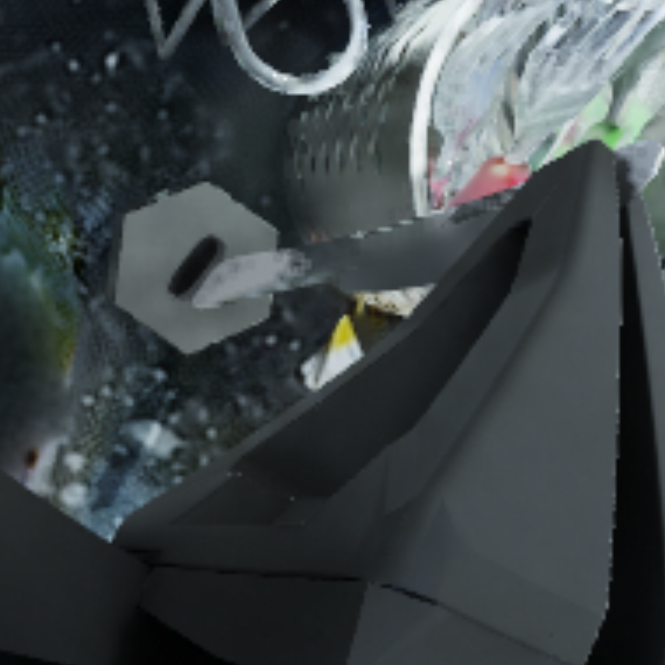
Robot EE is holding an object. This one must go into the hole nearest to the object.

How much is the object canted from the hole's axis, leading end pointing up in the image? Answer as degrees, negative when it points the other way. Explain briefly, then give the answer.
Leading end at (206, 285)
50 mm back along its center line: (256, 277)
If it were straight, that would be at (240, 304)
The difference has a component of 26.8 px up in the image
At about 3.72 px/mm, that's 26.8 / 3.72 = 7.2 mm
Its back end leans asin(7.2 / 50) = 8° that way, so its leading end points down in the image
=> -8

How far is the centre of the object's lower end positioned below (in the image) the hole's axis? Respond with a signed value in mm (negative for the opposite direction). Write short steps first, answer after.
Leading end at (206, 285), hole at (197, 268)
Gap along the axis ≈ 3.3 mm
Pushed straight in, it lands at (204, 284)
Its miss has a component of 16.4 px down in the image
Scale that way ≈ 3.13 px/mm
Offset = 16.4 / 3.13 = 5.2 mm
=> 5.2

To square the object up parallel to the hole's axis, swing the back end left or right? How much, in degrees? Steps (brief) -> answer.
Leading end at (206, 285)
50 mm back along its center line: (256, 277)
If it were straight, that would be at (240, 304)
The difference has a component of 17.2 px right
At about 3.79 px/mm, that's 17.2 / 3.79 = 4.5 mm
Its back end leans asin(4.5 / 50) = 5° that way, so its leading end points left
=> Left, 5°
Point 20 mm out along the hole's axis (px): (208, 273)
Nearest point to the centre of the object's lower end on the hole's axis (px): (199, 268)
